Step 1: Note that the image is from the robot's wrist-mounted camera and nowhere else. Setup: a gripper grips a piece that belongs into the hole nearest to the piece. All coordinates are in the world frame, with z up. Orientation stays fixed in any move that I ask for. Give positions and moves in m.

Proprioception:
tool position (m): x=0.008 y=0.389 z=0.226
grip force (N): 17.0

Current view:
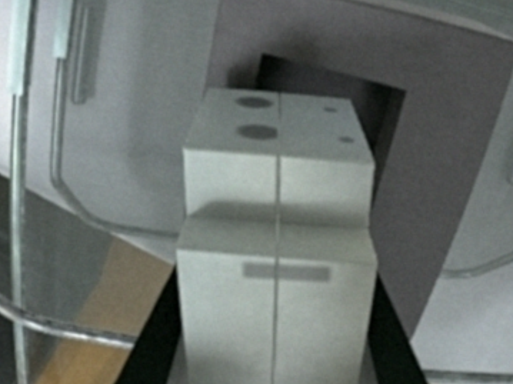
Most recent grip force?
17.0 N
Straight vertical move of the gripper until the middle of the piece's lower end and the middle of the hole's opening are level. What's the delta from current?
x=0.000 y=0.000 z=-0.007
